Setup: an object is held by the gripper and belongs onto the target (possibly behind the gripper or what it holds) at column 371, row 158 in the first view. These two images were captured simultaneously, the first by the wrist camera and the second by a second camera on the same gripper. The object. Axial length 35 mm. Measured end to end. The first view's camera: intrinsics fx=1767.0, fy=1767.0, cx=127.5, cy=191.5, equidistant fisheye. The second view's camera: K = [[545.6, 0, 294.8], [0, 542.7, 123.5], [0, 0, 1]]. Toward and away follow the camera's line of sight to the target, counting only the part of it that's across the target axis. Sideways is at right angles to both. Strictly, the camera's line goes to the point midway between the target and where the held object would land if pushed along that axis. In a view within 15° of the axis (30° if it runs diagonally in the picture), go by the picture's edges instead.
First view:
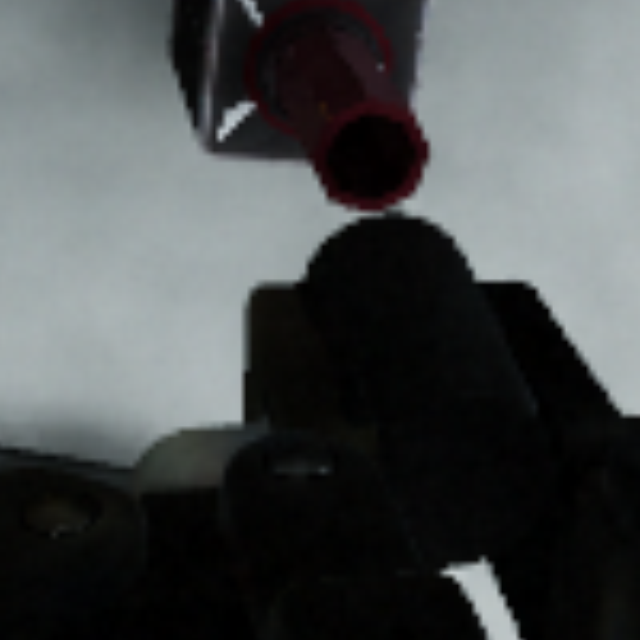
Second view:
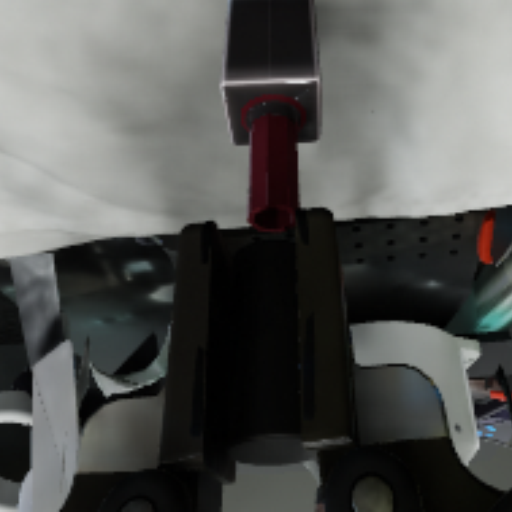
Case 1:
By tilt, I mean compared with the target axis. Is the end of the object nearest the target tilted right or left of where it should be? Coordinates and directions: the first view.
right
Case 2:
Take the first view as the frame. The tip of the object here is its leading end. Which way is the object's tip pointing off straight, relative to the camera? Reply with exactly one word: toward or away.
toward
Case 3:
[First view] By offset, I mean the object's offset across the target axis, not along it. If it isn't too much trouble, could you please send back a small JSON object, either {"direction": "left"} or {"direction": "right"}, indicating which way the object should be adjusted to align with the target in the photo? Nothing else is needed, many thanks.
{"direction": "right"}
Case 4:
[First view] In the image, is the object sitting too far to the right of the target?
No
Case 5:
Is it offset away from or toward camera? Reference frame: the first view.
Away
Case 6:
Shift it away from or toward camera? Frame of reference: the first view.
Toward
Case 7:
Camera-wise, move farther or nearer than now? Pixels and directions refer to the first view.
Nearer
